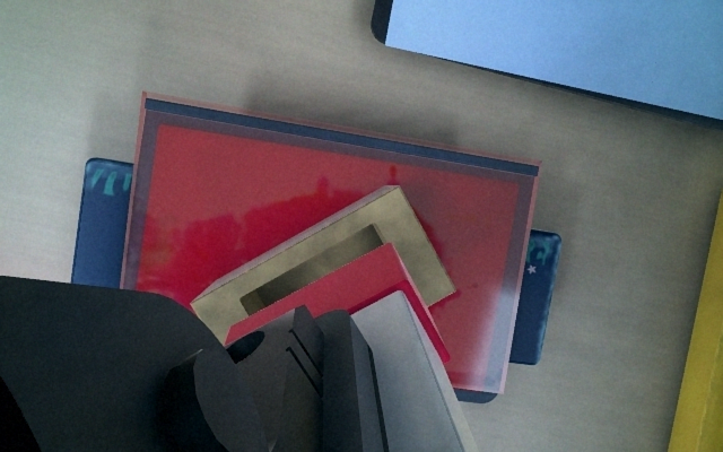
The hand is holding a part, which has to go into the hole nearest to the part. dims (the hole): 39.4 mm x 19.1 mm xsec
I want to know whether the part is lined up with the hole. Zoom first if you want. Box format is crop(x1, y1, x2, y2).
crop(150, 100, 460, 410)
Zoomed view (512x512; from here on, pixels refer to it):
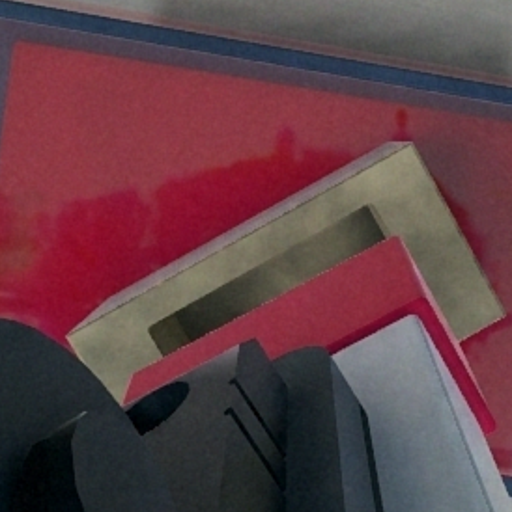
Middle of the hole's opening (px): (290, 318)
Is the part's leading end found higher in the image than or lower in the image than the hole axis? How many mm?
0 mm
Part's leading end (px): (296, 359)
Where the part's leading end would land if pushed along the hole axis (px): (294, 318)
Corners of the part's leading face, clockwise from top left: (129, 373), (397, 231), (459, 344), (201, 478)
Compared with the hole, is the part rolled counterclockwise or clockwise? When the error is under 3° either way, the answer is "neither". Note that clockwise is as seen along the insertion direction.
neither
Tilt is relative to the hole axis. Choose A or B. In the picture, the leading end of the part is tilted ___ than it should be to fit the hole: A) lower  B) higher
B
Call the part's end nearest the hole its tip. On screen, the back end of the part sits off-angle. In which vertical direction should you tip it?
Up
